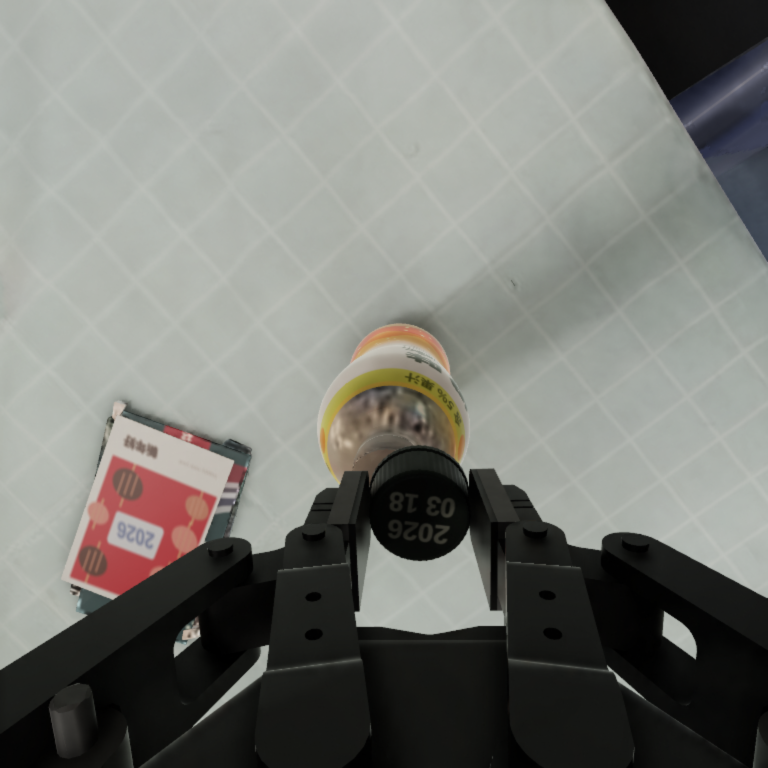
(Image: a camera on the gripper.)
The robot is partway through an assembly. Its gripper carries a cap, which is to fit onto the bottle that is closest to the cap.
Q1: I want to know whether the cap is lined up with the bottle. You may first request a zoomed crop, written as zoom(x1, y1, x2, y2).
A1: zoom(260, 400, 510, 650)
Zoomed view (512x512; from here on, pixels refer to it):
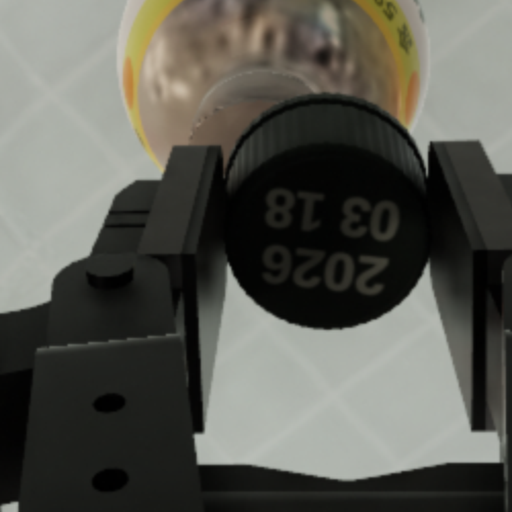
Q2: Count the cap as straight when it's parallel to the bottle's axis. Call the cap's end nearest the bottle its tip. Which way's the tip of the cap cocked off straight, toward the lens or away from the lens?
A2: Toward
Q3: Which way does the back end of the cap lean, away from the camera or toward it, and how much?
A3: Away from the camera, 4 degrees.
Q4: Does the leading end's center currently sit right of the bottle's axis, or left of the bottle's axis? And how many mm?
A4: right, 10.2 mm
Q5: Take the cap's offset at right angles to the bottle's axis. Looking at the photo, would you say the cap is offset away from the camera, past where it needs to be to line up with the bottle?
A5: No
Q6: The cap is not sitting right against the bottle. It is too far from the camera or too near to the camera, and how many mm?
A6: Too near to the camera, by 3.3 mm.
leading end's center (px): (325, 185)
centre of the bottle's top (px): (260, 174)
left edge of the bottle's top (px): (182, 171)
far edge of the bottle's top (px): (258, 246)
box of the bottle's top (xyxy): [183, 101, 337, 245]
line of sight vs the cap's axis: 27°
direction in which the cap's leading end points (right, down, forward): [0.04, -0.27, 0.96]
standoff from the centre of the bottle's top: 11.0 mm
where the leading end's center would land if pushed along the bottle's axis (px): (324, 157)
